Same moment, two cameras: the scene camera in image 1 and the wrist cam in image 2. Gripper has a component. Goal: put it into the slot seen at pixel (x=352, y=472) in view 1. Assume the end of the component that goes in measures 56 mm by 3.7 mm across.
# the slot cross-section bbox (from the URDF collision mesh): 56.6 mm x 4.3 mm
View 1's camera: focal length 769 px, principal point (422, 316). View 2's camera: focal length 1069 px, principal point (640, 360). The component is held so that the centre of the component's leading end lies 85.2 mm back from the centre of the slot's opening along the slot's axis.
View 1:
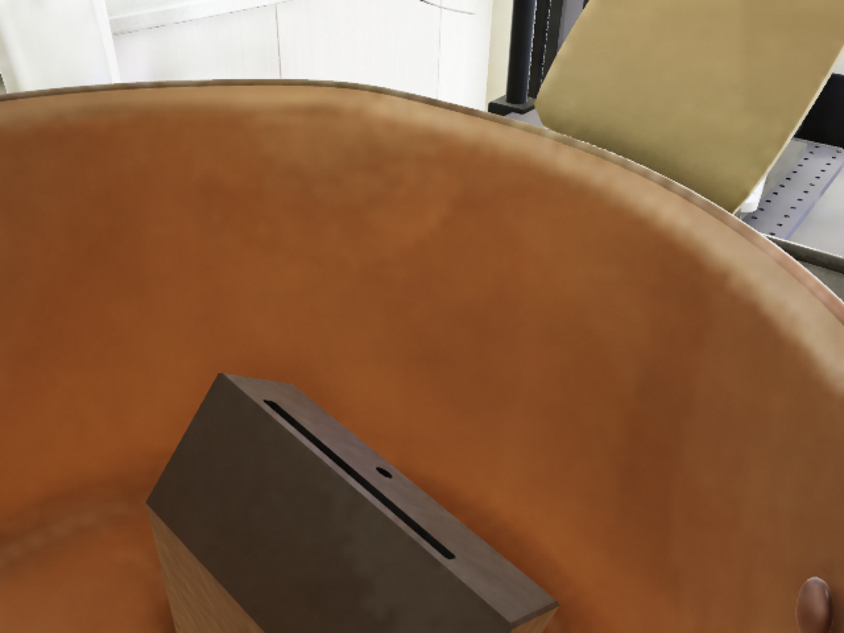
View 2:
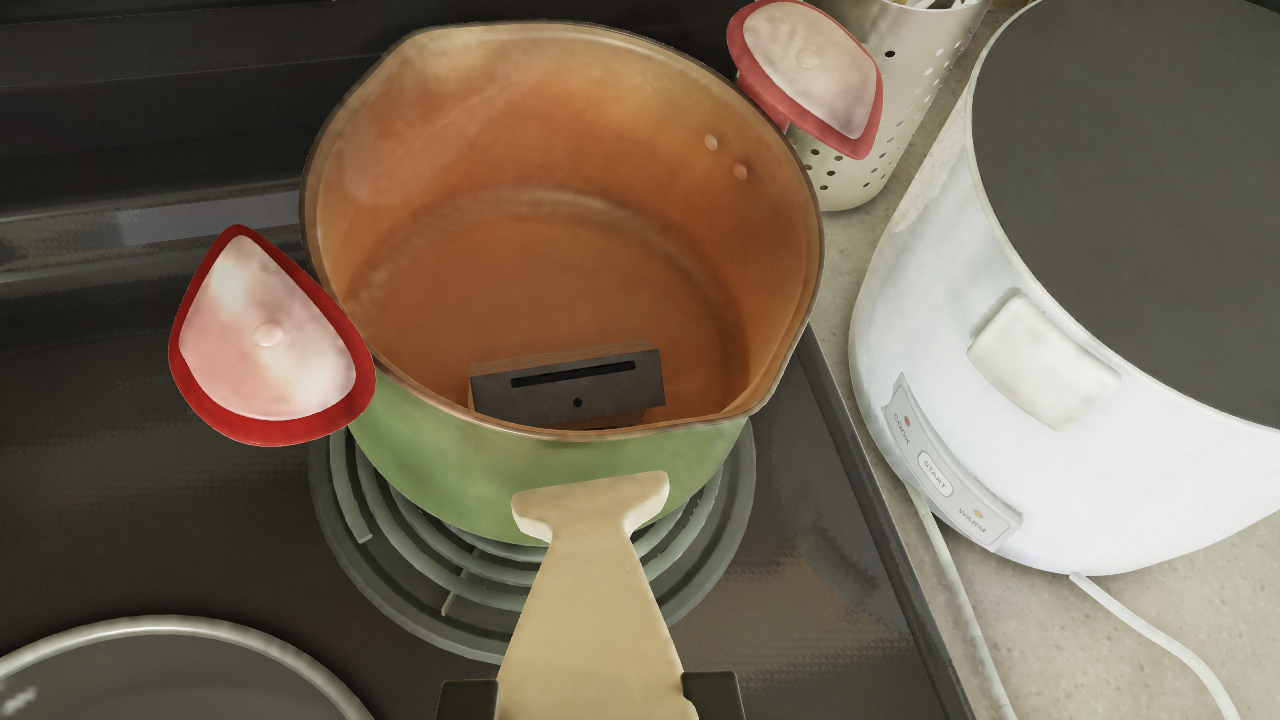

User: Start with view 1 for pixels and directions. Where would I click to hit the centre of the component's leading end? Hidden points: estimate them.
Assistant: (617, 168)
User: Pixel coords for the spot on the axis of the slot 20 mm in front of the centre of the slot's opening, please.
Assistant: (400, 392)
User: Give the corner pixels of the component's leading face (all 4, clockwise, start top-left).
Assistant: (536, 121), (539, 123), (708, 222), (706, 221)
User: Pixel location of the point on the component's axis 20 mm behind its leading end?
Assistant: (668, 88)
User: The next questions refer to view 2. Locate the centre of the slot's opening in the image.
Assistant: (573, 374)
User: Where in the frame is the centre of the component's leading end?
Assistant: (591, 482)
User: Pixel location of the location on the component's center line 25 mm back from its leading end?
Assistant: (590, 491)
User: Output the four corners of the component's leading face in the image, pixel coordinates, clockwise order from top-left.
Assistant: (527, 489), (653, 470), (654, 476), (528, 494)
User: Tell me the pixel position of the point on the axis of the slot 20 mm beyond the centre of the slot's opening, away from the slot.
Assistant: (577, 382)
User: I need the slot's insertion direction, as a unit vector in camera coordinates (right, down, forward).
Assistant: [-0.15, -0.16, 0.98]
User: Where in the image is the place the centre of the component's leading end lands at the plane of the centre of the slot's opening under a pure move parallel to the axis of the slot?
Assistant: (571, 431)
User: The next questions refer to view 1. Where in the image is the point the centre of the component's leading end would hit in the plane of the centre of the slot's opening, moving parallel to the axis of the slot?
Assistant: (426, 484)
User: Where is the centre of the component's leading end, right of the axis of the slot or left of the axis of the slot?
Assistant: Right
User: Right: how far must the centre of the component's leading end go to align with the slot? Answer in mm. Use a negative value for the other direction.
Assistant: -15
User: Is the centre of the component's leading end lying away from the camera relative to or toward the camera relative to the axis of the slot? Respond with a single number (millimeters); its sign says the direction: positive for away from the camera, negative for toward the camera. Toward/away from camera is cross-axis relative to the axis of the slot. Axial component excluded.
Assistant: 22
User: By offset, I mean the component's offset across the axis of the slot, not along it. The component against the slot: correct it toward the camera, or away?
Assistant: toward the camera
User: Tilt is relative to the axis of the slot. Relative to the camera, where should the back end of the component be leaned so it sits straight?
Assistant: Away from the camera
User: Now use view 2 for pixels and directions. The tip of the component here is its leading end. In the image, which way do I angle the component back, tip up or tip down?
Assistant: Tip up
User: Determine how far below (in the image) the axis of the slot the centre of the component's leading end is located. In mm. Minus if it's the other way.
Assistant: 26
